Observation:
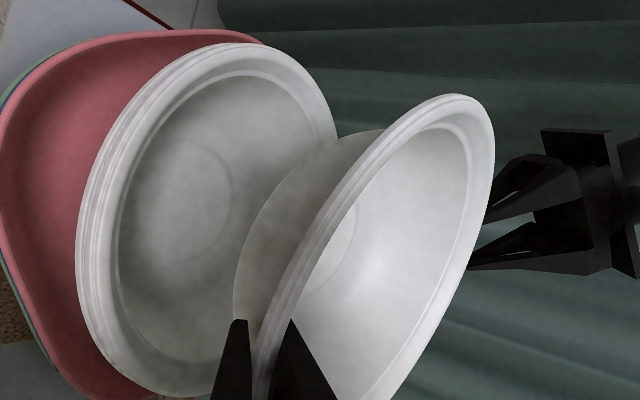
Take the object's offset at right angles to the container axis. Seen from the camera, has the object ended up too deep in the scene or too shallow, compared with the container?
Too deep
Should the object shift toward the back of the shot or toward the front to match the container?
Toward the front
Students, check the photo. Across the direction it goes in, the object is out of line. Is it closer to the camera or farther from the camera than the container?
Farther
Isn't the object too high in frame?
No
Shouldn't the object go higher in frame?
Yes
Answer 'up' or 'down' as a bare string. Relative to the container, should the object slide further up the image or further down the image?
up
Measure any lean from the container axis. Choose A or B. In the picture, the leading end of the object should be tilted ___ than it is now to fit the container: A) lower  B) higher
A
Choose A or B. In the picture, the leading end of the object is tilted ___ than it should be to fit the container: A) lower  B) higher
B
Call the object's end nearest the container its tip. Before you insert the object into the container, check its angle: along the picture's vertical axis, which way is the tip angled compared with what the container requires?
Up
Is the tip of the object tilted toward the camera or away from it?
away
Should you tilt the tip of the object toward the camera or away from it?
toward
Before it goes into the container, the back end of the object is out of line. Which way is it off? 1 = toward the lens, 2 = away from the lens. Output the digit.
1
